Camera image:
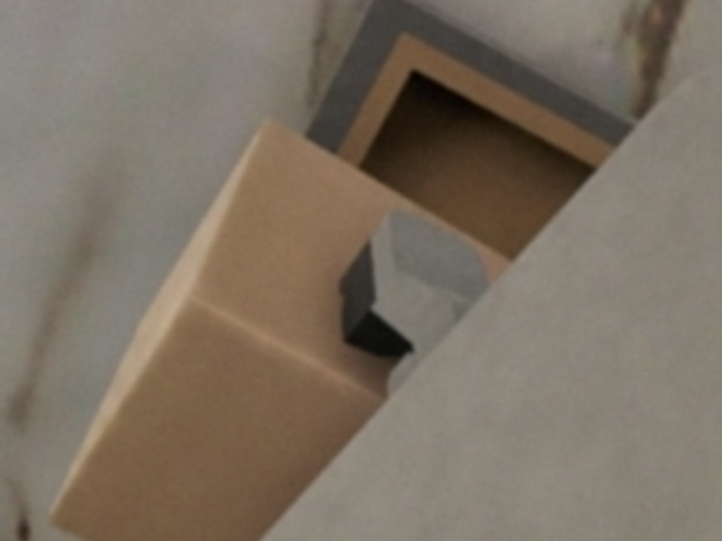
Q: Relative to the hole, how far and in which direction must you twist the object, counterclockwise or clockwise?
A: Twist it 5° counterclockwise.
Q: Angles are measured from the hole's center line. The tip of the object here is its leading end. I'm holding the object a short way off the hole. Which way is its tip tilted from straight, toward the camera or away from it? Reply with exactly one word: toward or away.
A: toward
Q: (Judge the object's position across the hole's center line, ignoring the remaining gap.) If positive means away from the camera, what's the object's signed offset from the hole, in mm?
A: +4.0 mm
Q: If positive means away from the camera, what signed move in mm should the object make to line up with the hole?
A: -4.0 mm
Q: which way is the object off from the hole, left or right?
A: left
